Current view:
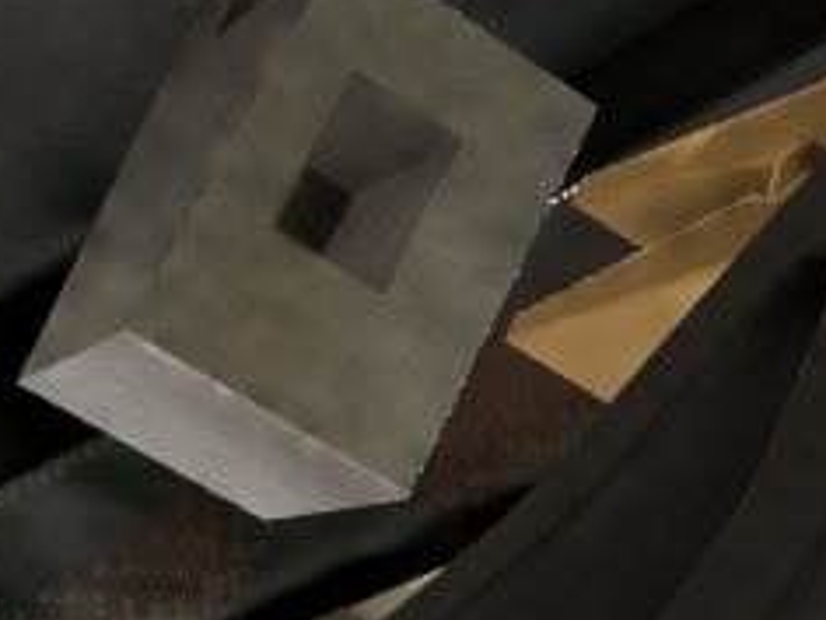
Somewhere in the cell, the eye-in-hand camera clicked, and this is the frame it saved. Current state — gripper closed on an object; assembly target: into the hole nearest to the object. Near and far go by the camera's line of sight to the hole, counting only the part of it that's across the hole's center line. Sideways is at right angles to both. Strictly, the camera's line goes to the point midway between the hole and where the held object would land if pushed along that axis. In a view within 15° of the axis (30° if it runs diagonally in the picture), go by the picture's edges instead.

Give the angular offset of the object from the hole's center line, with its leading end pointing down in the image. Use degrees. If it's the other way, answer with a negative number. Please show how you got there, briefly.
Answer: Leading end at (596, 291)
20 mm back along its center line: (720, 251)
If it were straight, that would be at (722, 251)
The difference has a component of 1.3 px up in the image
At about 13.97 px/mm, that's 1.3 / 13.97 = 0.1 mm
Its tail end leans asin(0.1 / 20) = 0° that way
So: 0

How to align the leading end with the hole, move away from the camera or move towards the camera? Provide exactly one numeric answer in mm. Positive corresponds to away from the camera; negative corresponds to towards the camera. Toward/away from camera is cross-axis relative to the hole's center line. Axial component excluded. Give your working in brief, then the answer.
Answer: Leading end at (596, 291), hole at (369, 181)
Gap along the axis ≈ 16.3 mm
Pushed straight in, it lands at (511, 317)
Its miss has a component of 80.5 px away from the camera
Scale that way ≈ 10.68 px/mm
Offset = 80.5 / 10.68 = 7.5 mm
So: -7.5

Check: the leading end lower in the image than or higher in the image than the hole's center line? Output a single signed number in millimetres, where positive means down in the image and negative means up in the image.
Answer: +15.3
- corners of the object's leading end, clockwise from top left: (581, 178), (684, 244), (611, 405), (504, 340)
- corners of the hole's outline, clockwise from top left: (354, 68), (463, 138), (383, 295), (269, 226)
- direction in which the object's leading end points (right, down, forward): [-0.45, 0.15, 0.88]
